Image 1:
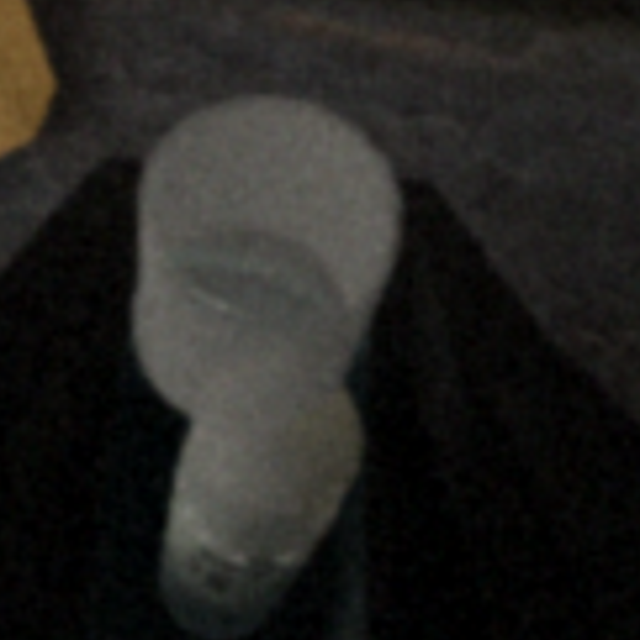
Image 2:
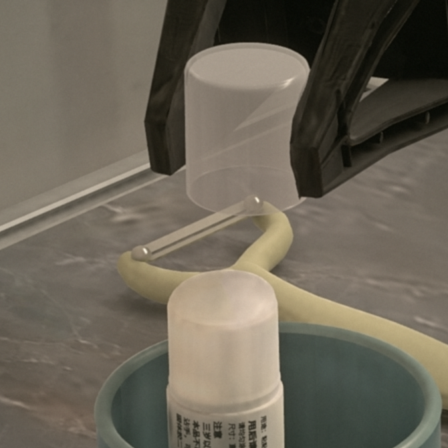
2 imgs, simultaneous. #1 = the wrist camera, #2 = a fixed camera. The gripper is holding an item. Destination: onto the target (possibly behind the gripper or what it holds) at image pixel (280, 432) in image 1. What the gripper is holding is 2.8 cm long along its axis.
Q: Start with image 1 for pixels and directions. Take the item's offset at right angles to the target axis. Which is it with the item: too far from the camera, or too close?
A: Too far from the camera, 2 mm.
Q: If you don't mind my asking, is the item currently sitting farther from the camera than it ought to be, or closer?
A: farther
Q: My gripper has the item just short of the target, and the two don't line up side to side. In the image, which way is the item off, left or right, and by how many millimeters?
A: Left, 8 mm
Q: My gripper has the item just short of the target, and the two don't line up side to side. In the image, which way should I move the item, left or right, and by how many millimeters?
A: Right, 8 mm
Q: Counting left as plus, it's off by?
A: 8 mm
